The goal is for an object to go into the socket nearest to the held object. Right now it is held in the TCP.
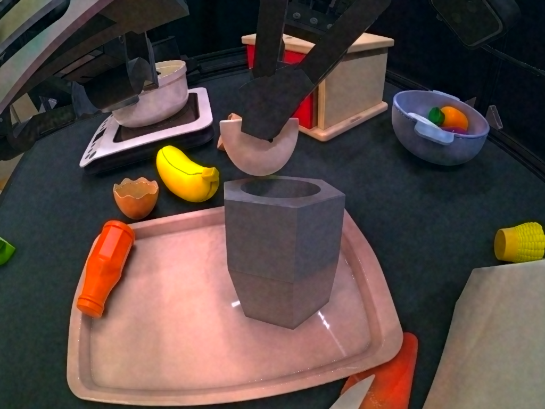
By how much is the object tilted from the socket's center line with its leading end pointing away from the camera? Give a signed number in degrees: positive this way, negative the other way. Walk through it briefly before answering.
If it were straight, the object would be seen about 79° from end-on
It's seen about 77° from end-on
Its tail end leans 79 - 77 = 2° nearer to the camera, so its leading end points further from the camera
Answer: 2
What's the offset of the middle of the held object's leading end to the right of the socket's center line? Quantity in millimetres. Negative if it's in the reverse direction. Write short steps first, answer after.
Leading end at (261, 175), socket at (280, 187)
Gap along the axis ≈ 4.3 mm
Pushed straight in, it lands at (261, 183)
Its miss has a component of 19.6 px to the left
Scale that way ≈ 1.98 px/mm
Offset = 19.6 / 1.98 = 9.9 mm
Answer: -9.9
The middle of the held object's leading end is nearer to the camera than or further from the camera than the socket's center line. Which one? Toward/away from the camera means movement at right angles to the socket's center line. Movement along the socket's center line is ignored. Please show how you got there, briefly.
Leading end at (261, 175), socket at (280, 187)
Gap along the axis ≈ 4.3 mm
Pushed straight in, it lands at (261, 183)
Its miss has a component of 3.8 px further from the camera
Scale that way ≈ 0.45 px/mm
Offset = 3.8 / 0.45 = 8.4 mm
Answer: further
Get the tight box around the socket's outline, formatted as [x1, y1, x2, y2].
[240, 178, 320, 198]
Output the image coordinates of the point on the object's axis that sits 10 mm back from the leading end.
(260, 155)
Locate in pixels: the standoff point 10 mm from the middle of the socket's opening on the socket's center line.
(281, 167)
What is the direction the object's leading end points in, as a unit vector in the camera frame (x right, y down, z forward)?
[0.03, 0.95, 0.32]
